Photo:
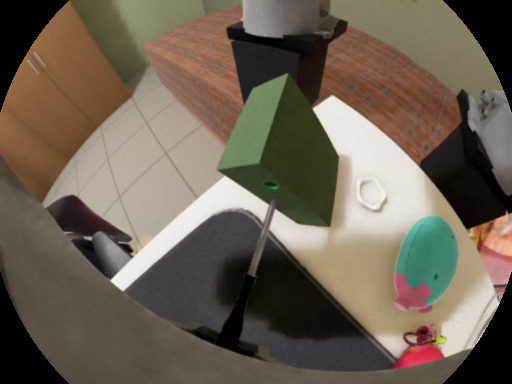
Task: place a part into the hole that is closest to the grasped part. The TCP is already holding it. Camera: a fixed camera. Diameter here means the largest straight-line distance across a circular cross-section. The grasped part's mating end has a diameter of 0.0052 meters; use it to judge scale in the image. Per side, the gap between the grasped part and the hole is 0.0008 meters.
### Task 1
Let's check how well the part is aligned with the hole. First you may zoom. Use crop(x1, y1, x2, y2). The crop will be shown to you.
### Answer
crop(230, 150, 340, 260)
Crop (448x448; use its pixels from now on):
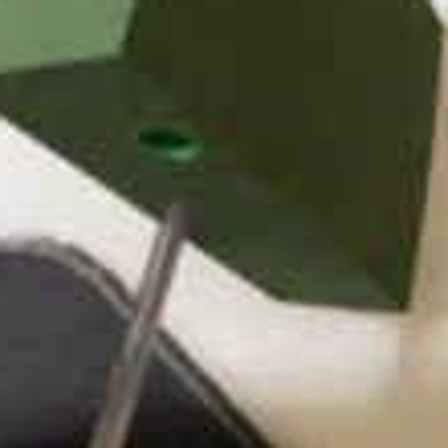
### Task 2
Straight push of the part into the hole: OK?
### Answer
No. Shift the part 3 mm left and 6 mm toward the camera. Then slide it straight in.
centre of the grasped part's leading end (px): (182,195)
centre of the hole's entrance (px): (167,143)
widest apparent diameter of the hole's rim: 64 px
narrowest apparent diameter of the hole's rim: 24 px
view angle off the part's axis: 73 deg
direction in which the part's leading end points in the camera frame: [0.30, -0.91, 0.29]
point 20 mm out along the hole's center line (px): (116,323)
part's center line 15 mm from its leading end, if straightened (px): (147,323)
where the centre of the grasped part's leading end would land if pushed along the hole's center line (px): (189,168)
